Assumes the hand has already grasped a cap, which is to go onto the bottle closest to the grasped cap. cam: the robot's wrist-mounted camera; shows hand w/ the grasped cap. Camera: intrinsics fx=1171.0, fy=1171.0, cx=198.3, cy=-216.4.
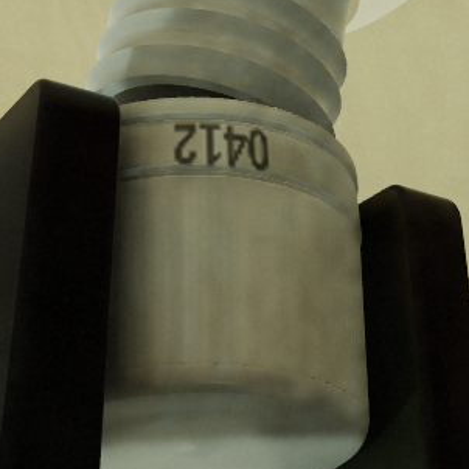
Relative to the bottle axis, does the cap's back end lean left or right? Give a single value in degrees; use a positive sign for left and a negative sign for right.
-13.8

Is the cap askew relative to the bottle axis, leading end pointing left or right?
left

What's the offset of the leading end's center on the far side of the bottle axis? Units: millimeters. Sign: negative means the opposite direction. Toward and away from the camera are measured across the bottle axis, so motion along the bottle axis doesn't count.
-3

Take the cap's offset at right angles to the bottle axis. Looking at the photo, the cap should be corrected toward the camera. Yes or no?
No

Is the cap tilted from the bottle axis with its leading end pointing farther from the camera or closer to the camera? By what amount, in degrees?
2.7 deg farther

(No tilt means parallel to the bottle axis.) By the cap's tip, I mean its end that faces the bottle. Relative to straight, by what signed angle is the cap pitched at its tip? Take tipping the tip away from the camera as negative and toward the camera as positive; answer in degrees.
-2.7°
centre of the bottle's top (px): [201, 143]
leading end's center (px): [189, 183]
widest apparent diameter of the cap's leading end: 335 px
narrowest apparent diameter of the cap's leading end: 162 px
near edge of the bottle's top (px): [217, 82]
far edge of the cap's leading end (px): [172, 257]
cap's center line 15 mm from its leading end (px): [191, 344]
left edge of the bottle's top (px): [83, 111]
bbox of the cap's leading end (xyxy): [21, 94, 356, 257]
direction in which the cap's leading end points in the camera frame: [-0.02, -0.69, 0.72]
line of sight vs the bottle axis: 62.8 deg
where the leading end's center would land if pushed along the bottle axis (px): [203, 128]
